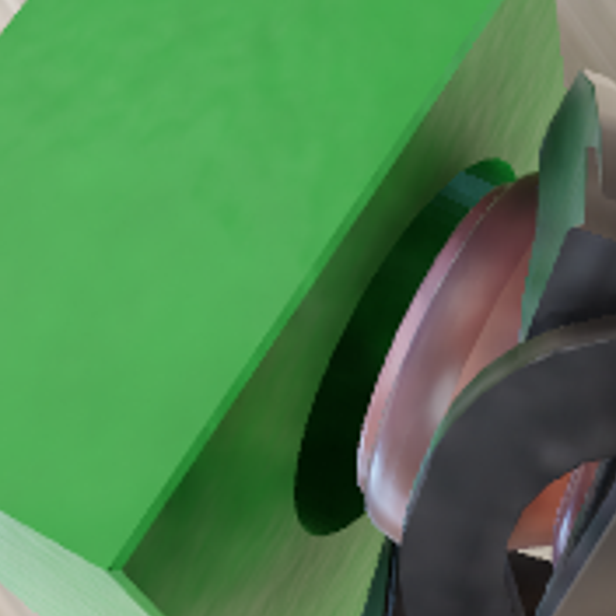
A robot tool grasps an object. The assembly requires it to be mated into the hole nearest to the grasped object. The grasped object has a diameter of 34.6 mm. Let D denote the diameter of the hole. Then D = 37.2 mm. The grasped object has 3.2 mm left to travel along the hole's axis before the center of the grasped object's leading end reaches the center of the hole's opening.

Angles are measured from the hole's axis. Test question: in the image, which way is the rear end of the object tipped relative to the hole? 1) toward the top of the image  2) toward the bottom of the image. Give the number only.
1

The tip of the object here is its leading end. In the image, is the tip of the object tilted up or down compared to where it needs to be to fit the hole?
down

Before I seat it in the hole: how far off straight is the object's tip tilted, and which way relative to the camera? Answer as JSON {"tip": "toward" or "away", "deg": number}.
{"tip": "toward", "deg": 4}

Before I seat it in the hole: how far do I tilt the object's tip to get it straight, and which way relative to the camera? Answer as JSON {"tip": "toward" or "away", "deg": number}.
{"tip": "away", "deg": 4}

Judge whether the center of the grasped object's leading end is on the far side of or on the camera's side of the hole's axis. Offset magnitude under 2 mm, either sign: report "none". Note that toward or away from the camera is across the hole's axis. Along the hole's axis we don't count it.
Camera's side

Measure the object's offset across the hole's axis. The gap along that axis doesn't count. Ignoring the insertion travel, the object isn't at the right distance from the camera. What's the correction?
Move it farther from the camera.

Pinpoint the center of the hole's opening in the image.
(413,349)

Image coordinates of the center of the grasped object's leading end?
(438,338)

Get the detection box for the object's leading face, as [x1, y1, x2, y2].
[354, 181, 516, 493]

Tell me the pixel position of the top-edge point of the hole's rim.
(509,164)

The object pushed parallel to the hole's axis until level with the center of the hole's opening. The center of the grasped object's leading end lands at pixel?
(407,322)

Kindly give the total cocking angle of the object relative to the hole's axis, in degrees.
5°
